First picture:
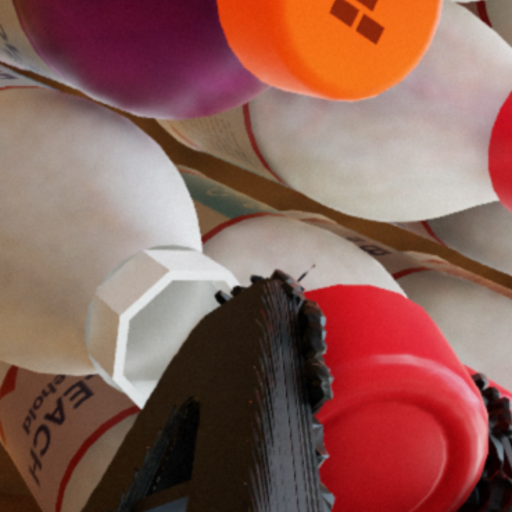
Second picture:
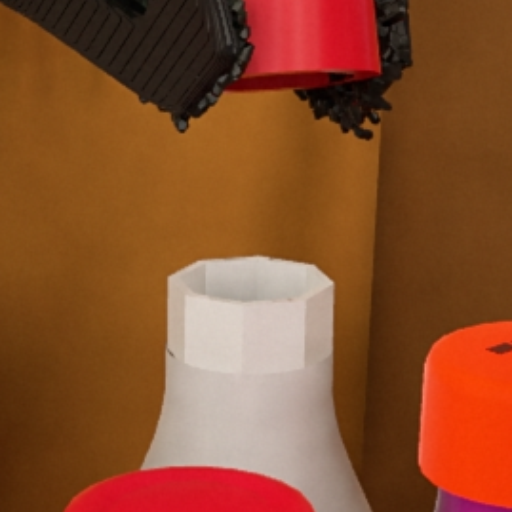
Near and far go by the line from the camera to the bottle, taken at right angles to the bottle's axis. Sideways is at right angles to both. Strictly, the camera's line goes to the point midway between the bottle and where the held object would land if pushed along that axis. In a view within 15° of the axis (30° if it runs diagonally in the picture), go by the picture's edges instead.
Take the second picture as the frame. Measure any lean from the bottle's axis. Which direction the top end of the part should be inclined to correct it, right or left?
It should be inclined to the right.

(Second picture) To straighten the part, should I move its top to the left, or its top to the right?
Top to the right

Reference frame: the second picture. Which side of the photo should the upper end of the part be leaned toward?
The right.

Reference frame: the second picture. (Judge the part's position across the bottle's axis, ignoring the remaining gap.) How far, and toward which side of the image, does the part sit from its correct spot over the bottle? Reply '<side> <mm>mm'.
right 3.1mm

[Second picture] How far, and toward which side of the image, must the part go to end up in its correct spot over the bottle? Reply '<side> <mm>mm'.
left 3.1mm

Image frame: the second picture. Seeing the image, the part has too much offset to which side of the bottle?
The right

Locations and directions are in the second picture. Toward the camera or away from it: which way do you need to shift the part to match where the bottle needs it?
Away

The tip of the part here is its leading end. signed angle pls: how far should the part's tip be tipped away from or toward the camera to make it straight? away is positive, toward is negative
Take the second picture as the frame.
+18°

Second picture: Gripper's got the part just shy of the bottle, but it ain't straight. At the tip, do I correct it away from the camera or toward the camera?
Away

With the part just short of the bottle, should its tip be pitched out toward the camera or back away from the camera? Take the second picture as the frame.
Back away from the camera
